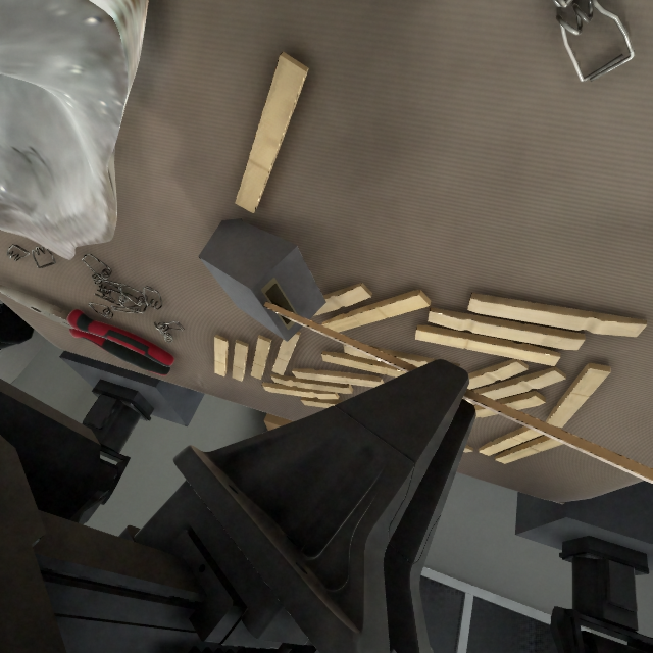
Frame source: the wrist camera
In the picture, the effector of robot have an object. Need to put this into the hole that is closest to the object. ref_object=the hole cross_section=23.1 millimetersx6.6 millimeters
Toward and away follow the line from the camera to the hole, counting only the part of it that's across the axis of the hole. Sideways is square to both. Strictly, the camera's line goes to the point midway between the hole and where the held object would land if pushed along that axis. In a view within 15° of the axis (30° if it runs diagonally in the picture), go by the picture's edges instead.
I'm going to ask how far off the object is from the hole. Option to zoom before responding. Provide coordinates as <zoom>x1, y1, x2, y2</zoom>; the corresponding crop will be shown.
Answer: <zoom>220, 210, 410, 400</zoom>
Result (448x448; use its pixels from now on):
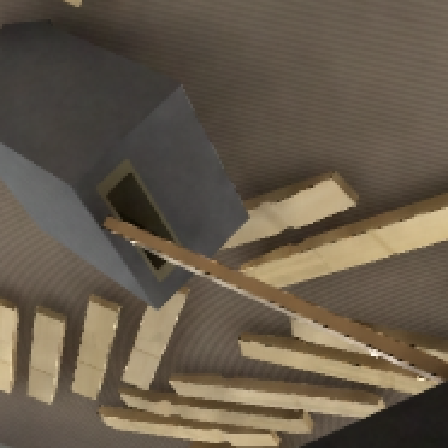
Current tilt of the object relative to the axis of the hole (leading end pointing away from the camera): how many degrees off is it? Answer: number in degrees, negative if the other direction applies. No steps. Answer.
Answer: -2
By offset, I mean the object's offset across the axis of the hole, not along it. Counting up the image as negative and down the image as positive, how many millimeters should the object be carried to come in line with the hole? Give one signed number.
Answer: -3.0 mm
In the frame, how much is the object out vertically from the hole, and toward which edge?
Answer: 3.0 mm, toward the bottom edge
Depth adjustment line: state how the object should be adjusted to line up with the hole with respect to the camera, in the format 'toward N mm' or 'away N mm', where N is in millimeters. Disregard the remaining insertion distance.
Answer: away 2.9 mm
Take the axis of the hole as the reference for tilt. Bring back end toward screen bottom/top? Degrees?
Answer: Toward screen bottom, 6°
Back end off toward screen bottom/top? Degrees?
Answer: Toward screen top, 6°
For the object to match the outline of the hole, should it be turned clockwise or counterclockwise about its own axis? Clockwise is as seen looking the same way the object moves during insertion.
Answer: Clockwise
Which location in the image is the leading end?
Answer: (137, 237)
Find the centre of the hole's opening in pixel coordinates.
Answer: (144, 223)
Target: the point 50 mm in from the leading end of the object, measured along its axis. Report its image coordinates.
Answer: (347, 331)
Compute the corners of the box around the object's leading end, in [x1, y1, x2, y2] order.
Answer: [101, 214, 170, 259]
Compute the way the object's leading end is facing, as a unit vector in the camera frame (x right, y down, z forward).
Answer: [-0.73, -0.31, 0.61]
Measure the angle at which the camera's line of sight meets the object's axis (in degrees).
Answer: 46°
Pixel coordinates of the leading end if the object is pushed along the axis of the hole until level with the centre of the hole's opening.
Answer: (126, 231)
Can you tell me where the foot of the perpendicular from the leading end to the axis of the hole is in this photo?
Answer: (155, 230)
